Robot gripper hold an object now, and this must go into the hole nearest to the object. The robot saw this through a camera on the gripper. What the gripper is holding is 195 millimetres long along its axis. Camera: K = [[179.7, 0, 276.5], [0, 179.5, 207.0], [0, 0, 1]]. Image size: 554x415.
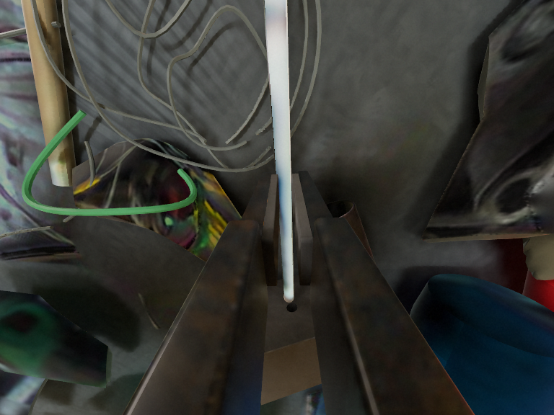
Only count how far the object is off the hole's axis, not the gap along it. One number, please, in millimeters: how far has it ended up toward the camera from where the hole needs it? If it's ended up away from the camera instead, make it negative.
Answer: -3 mm
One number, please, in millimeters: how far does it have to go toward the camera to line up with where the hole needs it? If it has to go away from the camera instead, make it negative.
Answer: +3 mm
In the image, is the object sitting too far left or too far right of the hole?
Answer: Left
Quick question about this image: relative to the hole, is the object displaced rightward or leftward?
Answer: It's displaced leftward.
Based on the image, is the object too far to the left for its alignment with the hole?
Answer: Yes
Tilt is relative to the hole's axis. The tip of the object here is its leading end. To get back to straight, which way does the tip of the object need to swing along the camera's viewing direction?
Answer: Toward the camera
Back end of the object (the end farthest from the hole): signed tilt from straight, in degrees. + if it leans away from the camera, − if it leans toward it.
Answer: -13°
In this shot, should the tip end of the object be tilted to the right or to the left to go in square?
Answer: It should be tilted to the right.
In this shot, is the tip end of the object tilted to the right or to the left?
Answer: It's tilted to the left.
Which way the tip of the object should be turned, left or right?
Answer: It should be turned to the right.
